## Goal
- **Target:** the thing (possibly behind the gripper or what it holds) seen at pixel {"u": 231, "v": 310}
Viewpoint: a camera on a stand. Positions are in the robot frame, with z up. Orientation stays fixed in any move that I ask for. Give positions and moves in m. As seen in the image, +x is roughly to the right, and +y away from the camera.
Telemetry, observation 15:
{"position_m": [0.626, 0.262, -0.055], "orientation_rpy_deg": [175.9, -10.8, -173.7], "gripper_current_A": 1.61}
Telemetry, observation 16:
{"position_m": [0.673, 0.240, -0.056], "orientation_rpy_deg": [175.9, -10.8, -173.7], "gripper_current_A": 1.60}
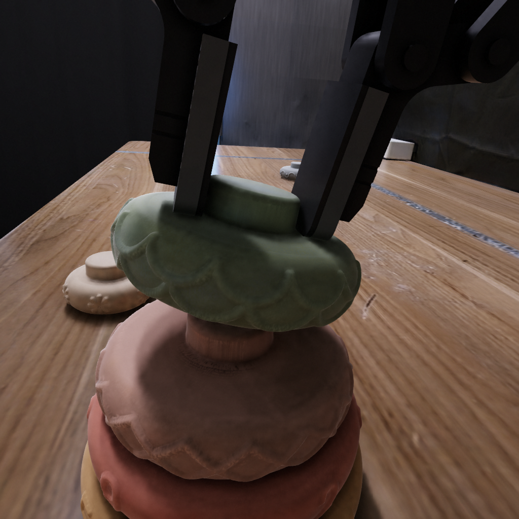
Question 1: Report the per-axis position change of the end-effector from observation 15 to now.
[0.047, -0.022, -0.001]

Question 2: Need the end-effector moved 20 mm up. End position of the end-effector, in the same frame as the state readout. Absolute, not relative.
[0.673, 0.240, -0.036]

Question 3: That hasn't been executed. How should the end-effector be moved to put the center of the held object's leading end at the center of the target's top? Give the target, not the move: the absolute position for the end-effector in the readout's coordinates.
[0.673, 0.240, -0.067]
